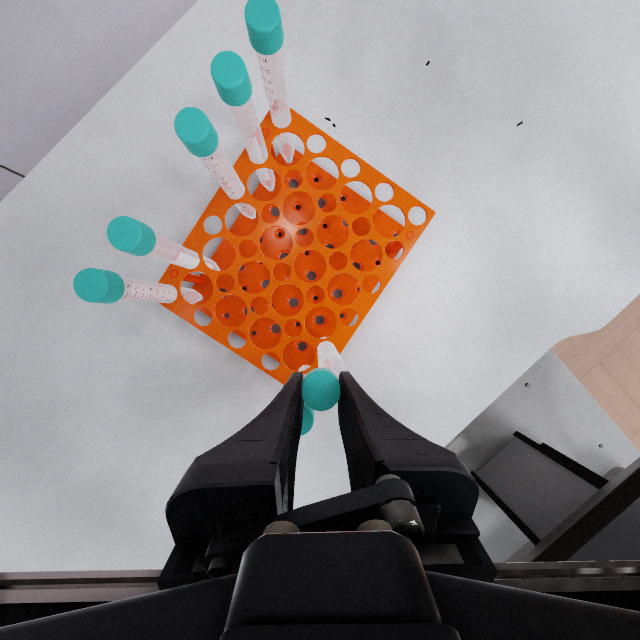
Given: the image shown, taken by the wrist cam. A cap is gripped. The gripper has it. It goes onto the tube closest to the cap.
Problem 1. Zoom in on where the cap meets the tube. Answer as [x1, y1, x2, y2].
[290, 330, 390, 430]
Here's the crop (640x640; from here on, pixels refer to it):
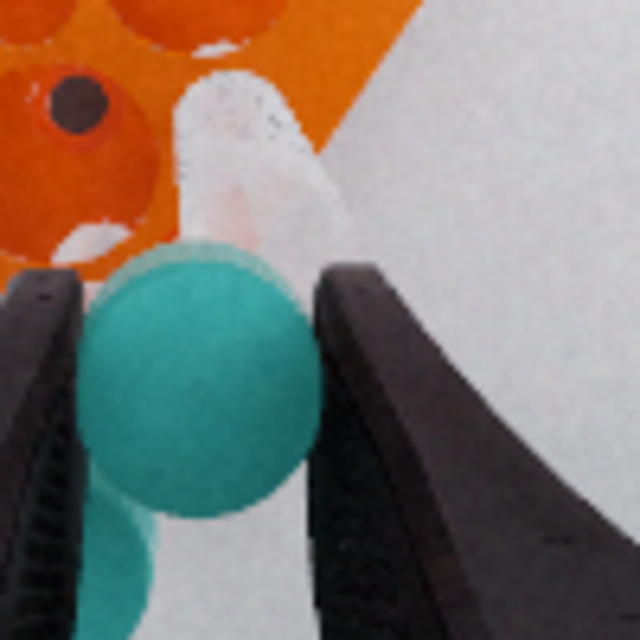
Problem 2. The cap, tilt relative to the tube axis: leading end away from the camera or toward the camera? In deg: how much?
away, 9°
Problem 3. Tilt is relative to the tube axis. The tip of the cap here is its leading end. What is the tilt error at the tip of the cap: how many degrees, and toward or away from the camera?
9° away from the camera
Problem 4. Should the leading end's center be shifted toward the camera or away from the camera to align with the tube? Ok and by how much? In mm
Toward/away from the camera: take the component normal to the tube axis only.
toward, 5.3 mm
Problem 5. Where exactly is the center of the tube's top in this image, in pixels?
(269, 253)
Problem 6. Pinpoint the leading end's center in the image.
(196, 362)
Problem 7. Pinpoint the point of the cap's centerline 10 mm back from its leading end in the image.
(198, 389)
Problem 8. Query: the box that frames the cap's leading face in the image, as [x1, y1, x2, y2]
[75, 239, 317, 488]
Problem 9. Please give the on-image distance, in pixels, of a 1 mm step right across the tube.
10.5
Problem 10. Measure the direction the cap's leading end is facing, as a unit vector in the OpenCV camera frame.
[-0.01, 0.11, 0.99]
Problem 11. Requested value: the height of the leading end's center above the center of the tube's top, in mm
10.7 mm
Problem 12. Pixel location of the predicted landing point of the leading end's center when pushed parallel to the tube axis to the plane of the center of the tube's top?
(193, 320)
